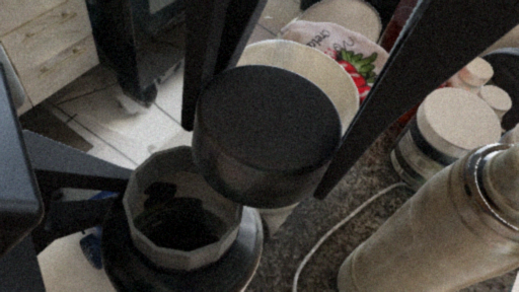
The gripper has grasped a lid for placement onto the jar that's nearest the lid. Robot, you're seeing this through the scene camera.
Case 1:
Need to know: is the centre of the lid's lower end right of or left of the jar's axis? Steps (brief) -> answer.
Lower end at x=259, y=151, jar at x=185, y=196
Gap along the axis ≈ 9.4 mm
Pushed straight on, it lands at x=255, y=165
Its miss has a component of 63.5 px right
Scale that way ≈ 2.85 px/mm
Offset = 63.5 / 2.85 = 22.3 mm
Final answer: right

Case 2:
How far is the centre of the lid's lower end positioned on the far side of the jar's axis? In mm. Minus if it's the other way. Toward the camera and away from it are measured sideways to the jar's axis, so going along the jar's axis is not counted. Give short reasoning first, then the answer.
Lower end at x=259, y=151, jar at x=185, y=196
Gap along the axis ≈ 9.4 mm
Pushed straight on, it lands at x=255, y=165
Its miss has a component of 41.1 px away from the camera
Scale that way ≈ 2.52 px/mm
Offset = 41.1 / 2.52 = 16.3 mm
Final answer: 16.3

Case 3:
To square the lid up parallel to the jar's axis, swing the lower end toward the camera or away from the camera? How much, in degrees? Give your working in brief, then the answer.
If it were straight, the lid would be seen about 33° from end-on
It's seen about 40° from end-on
Its upper end leans 40 - 33 = 7° away from the camera, so its lower end points toward the camera
Final answer: away, 7°

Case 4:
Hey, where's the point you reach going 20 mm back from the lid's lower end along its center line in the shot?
x=271, y=112

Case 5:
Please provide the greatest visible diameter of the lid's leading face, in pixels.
134 px

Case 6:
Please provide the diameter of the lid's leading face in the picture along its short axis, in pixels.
104 px

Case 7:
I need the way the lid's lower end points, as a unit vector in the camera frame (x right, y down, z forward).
[-0.19, 0.63, 0.75]

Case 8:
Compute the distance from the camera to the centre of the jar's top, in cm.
14.3 cm

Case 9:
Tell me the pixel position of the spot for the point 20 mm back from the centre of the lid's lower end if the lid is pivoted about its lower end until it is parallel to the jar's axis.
x=269, y=117
